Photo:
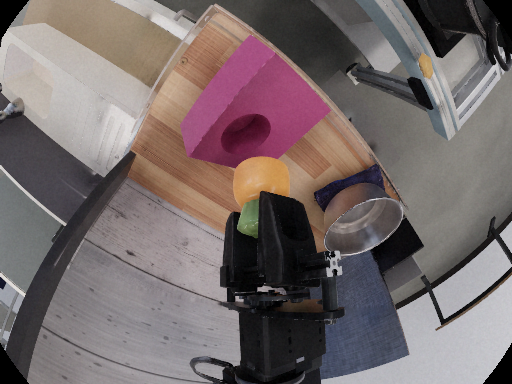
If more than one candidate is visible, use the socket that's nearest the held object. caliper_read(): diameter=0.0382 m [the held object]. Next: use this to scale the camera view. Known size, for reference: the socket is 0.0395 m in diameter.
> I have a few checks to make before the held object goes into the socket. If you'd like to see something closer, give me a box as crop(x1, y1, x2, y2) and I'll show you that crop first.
crop(180, 90, 310, 220)
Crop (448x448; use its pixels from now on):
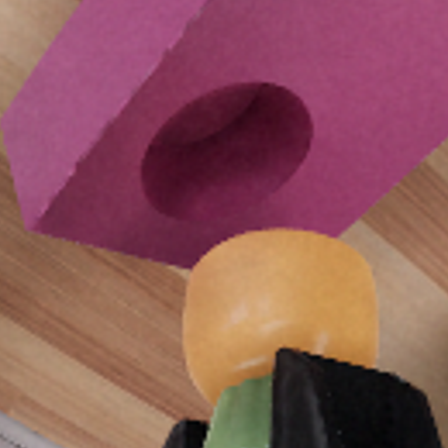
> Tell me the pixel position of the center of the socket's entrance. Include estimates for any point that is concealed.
[228, 156]
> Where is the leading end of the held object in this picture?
[280, 283]
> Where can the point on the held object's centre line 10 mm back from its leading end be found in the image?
[281, 326]
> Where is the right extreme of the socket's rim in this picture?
[310, 114]
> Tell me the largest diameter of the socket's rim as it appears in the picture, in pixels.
185 px
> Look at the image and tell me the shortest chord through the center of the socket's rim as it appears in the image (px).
122 px
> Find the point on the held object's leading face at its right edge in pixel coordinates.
[371, 267]
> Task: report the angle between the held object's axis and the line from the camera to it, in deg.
57°
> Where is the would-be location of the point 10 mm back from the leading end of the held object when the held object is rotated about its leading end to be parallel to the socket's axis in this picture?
[300, 322]
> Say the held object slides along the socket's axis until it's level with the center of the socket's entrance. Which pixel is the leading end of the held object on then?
[229, 185]
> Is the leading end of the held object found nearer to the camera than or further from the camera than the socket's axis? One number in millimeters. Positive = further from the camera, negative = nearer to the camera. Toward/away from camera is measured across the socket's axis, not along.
8.9
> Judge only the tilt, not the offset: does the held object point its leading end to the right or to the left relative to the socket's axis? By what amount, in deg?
Right, 21°
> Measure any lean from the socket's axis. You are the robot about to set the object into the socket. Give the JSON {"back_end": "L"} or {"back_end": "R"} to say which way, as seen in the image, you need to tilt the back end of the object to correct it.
{"back_end": "R"}
